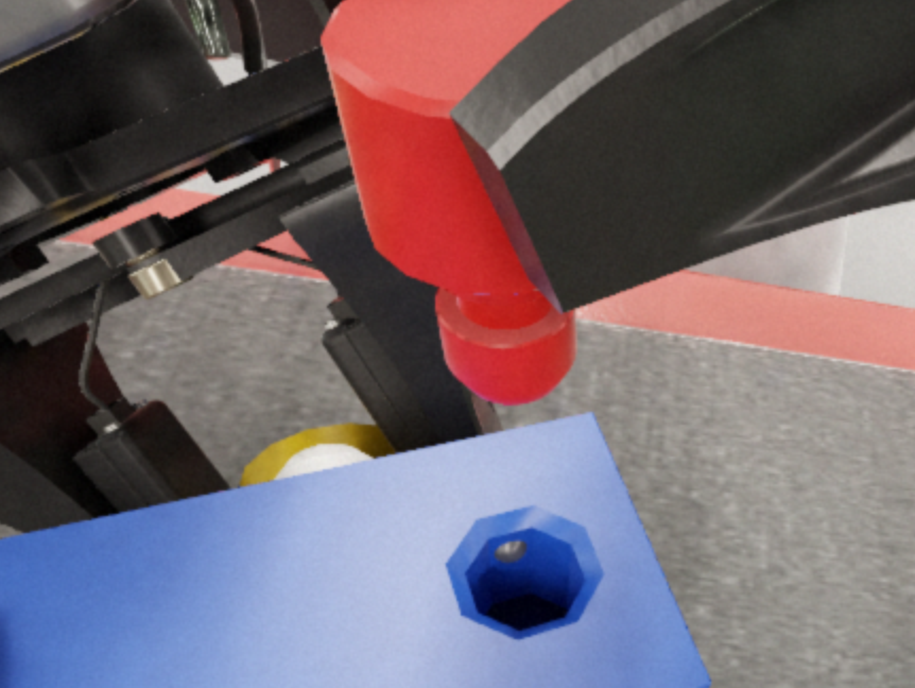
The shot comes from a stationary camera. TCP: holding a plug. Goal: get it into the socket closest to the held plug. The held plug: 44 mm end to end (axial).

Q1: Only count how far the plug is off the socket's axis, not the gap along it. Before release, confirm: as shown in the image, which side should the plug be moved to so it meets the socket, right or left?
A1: Right

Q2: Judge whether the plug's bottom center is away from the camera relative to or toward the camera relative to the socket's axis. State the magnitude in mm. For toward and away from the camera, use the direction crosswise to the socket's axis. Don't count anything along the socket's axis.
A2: away, 9.4 mm

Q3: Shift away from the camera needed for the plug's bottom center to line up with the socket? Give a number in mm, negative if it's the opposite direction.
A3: -9.4

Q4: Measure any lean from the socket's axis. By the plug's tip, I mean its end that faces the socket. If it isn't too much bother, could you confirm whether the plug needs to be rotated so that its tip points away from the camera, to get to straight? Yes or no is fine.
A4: Yes

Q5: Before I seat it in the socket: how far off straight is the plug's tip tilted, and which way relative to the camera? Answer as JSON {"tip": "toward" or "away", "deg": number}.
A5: {"tip": "toward", "deg": 3}

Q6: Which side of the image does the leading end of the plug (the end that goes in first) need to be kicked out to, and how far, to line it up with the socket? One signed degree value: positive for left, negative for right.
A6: 4°

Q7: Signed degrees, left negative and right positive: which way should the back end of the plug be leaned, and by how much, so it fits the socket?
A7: +4°
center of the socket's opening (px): (525,569)
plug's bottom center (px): (513,370)
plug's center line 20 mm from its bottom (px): (500,244)
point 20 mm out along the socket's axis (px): (526,498)
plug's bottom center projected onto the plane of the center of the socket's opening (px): (515,517)
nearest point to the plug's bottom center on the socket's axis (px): (526,429)
